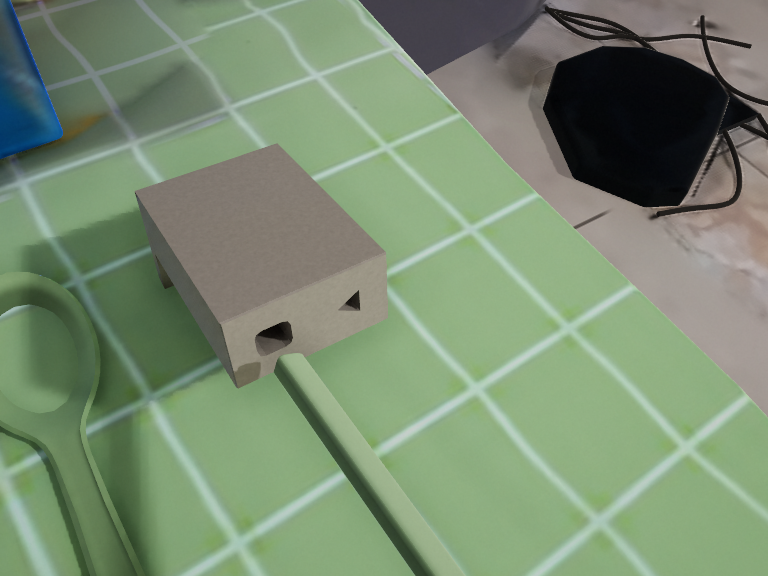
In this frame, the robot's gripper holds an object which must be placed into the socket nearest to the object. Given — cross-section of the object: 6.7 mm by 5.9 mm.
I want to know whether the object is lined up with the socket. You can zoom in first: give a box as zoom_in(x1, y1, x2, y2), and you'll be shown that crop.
zoom_in(170, 270, 360, 460)
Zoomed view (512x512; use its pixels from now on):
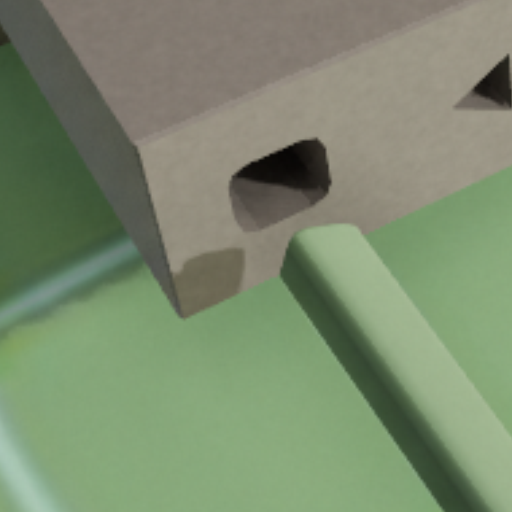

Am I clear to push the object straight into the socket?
Not yet. Roll the object 23 degrees counterclockwise, as seen from its rear end. Then push it straight in.

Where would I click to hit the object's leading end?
x=313, y=246

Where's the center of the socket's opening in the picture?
x=280, y=185

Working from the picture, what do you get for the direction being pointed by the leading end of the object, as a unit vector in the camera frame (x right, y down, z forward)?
[-0.54, -0.56, 0.63]

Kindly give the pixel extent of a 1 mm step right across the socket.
11.6

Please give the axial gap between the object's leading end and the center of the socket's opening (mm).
7.8 mm

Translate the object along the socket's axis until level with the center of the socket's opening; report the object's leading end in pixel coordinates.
x=273, y=190
